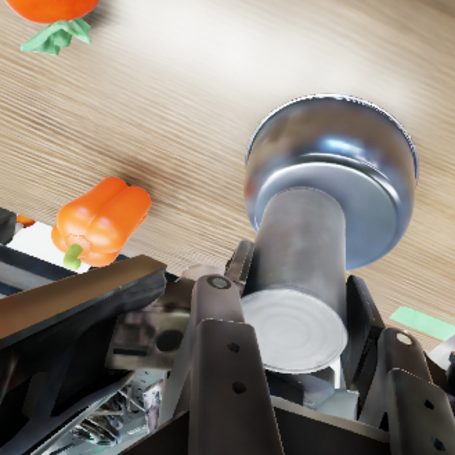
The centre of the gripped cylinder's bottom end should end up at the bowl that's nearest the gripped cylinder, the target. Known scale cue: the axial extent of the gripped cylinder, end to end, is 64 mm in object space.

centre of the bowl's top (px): [324, 222]
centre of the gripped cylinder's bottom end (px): [304, 220]
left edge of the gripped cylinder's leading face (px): [264, 214]
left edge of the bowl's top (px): [251, 211]
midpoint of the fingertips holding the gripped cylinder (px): [292, 282]
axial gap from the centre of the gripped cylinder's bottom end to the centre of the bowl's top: 11.0 mm
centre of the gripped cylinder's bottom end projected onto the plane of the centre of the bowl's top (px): [306, 206]

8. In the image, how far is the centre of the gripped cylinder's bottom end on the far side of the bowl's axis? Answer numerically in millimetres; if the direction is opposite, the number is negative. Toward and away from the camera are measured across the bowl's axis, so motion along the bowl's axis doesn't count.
-9.9

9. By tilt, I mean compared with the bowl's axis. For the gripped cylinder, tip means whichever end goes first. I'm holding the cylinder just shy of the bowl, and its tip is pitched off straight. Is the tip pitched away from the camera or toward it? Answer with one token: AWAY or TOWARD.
AWAY

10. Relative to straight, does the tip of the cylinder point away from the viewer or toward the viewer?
away
